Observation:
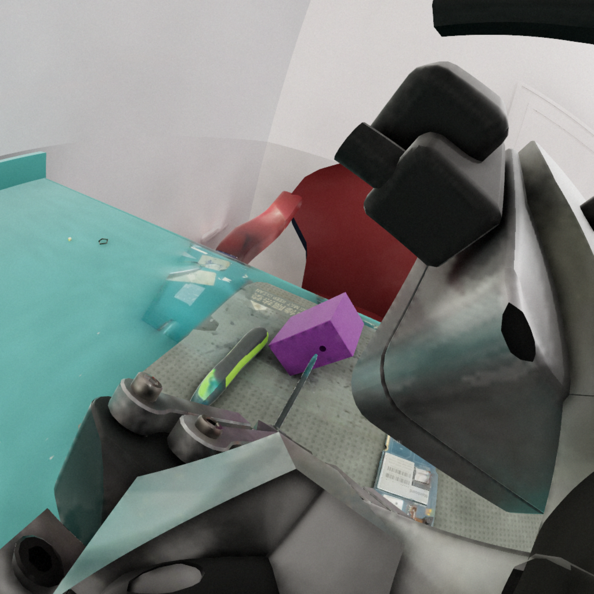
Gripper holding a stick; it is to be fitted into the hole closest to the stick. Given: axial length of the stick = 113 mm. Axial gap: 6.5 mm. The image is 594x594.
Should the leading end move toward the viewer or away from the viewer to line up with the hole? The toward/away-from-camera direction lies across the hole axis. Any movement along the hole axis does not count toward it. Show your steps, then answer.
Leading end at (316, 354), hole at (322, 348)
Gap along the axis ≈ 6.5 mm
Pushed straight in, it lands at (319, 349)
Its miss has a component of 2.4 px away from the viewer
Scale that way ≈ 1.12 px/mm
Offset = 2.4 / 1.12 = 2.1 mm
=> Toward
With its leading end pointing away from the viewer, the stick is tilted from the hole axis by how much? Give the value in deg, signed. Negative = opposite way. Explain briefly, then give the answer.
If it were straight, the stick would be seen about 41° from end-on
It's seen about 51° from end-on
Its rear end leans 51 - 41 = 10° away from the viewer, so its leading end points toward the viewer
=> -10
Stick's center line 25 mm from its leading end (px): (301, 382)
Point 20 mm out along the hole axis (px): (313, 366)
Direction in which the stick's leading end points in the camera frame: [0.40, -0.55, 0.73]
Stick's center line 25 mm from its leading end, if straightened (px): (303, 378)
